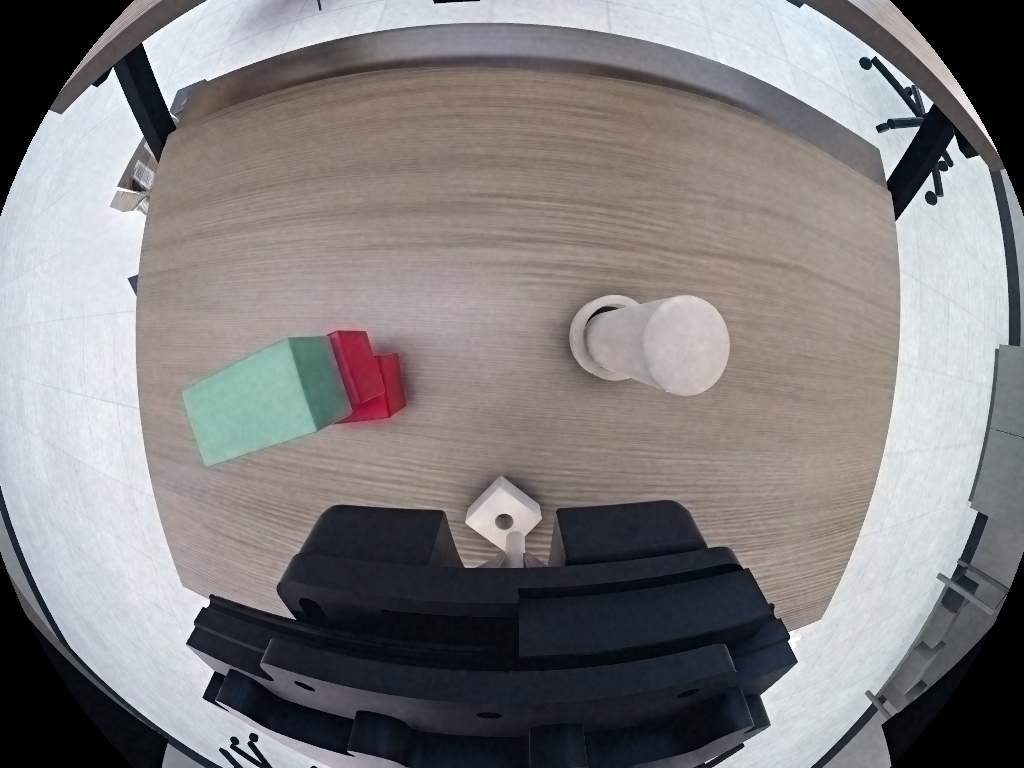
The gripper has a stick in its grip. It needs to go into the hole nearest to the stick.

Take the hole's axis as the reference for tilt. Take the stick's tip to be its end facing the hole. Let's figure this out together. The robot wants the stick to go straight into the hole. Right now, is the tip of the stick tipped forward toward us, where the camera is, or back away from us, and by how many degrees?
Back away from us, 6 degrees.

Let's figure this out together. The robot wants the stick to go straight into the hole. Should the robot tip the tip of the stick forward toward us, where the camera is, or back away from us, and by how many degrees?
Forward toward us, 6 degrees.

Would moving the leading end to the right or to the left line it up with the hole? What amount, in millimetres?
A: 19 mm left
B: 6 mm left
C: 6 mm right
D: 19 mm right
B

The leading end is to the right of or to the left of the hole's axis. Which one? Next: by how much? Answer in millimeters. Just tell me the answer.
right, 6 mm

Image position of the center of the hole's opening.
[504, 522]

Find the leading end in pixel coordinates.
[515, 538]

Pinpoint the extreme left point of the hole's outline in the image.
[495, 522]

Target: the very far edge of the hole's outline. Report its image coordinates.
[504, 529]

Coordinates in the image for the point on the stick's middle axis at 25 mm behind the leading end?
[514, 563]

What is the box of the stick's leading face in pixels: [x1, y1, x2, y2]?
[506, 530, 524, 546]

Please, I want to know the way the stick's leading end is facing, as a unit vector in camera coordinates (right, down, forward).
[0.02, -0.02, 1.00]

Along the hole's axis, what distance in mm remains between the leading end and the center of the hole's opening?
17 mm

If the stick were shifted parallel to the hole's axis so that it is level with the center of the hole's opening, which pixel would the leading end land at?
[515, 522]

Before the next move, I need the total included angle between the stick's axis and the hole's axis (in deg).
7°
